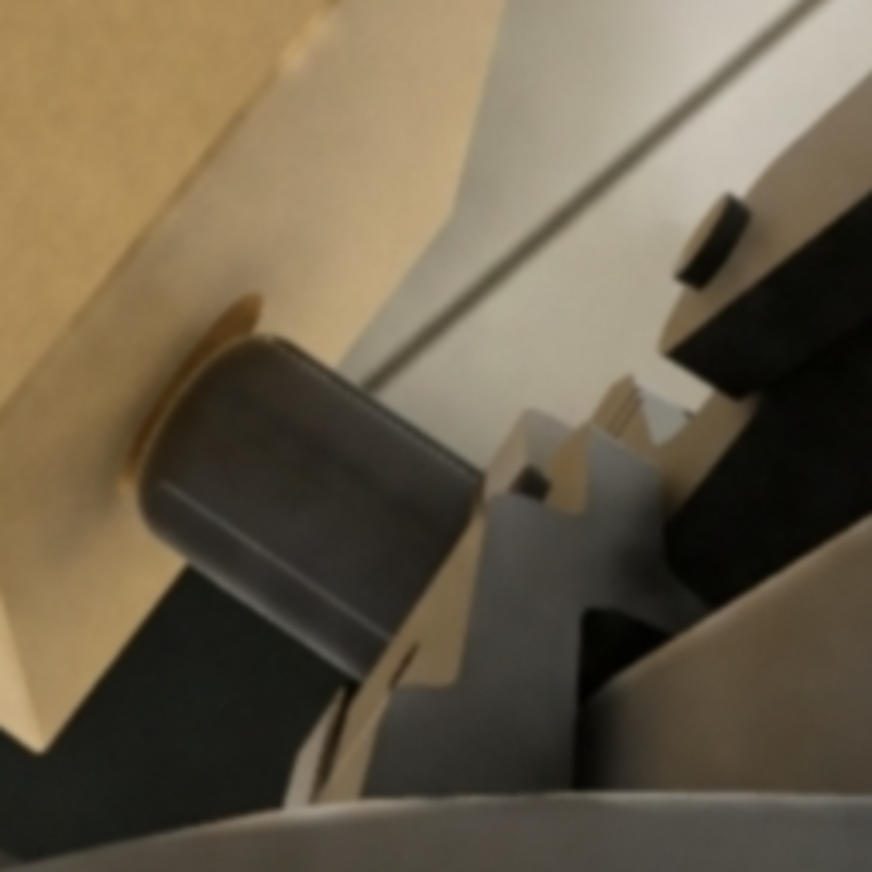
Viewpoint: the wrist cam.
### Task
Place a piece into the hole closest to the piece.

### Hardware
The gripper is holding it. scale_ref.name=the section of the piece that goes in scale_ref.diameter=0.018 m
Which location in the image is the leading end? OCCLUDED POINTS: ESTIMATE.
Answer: (183, 413)

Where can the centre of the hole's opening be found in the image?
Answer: (191, 394)

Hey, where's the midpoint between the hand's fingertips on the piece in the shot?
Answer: (537, 676)

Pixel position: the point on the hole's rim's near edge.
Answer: (170, 378)

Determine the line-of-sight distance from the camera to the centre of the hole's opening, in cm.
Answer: 18.7 cm

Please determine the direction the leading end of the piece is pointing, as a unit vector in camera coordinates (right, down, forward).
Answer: [-0.82, -0.57, 0.11]

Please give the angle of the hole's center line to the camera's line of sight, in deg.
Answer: 78 degrees

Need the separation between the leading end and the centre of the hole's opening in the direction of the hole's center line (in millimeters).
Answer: 1.3 mm

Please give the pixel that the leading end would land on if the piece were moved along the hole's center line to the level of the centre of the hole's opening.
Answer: (169, 403)

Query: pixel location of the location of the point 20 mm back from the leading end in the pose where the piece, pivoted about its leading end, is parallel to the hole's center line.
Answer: (401, 564)

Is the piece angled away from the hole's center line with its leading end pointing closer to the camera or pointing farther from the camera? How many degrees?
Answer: farther, 1 degree

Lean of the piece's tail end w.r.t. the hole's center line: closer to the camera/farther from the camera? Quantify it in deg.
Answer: closer, 1 degree

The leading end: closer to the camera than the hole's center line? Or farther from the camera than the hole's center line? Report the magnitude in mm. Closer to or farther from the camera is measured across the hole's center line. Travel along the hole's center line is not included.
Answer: closer, 4.8 mm
